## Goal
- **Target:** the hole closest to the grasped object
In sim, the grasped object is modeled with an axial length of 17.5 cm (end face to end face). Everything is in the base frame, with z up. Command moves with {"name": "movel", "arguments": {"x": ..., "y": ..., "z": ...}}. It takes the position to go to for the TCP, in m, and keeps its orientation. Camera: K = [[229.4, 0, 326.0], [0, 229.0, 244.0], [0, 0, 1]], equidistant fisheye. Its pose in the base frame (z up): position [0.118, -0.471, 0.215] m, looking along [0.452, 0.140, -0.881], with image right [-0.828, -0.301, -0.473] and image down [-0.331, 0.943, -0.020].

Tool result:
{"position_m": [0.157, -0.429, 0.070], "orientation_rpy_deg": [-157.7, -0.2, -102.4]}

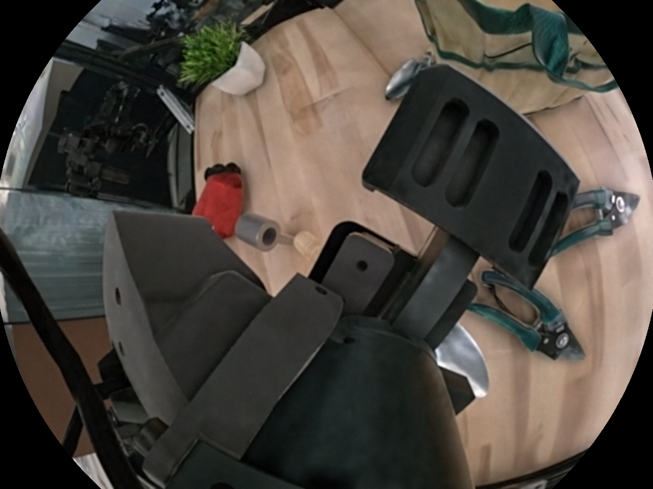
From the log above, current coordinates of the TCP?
[0.157, -0.429, 0.070]
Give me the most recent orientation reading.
[-157.7, -0.2, -102.4]
